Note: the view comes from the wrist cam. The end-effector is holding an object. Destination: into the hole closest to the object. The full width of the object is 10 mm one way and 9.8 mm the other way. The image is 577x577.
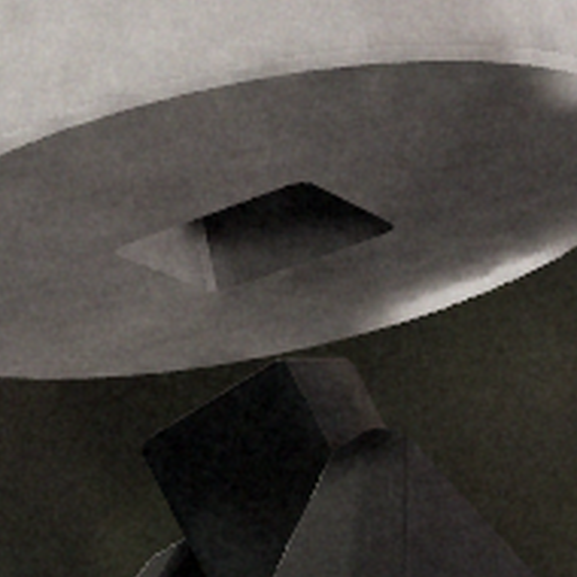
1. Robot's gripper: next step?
Tilt the object's tail end 16 degrees to the left and 5 degrees nearer to the camera, pivoting on its leading end. Shift the object 2.3 mm to the right and 8.4 mm nearer to the camera. Then push it straight in.
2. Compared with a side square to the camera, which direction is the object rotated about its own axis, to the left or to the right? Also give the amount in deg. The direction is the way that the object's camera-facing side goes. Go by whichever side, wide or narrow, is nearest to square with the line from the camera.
left, 21 degrees
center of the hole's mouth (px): (257, 239)
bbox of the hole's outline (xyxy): [108, 179, 400, 293]
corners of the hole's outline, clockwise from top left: (108, 251), (304, 179), (400, 228), (215, 293)
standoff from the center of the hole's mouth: 5.7 mm
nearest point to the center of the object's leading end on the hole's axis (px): (279, 344)
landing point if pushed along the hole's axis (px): (224, 297)
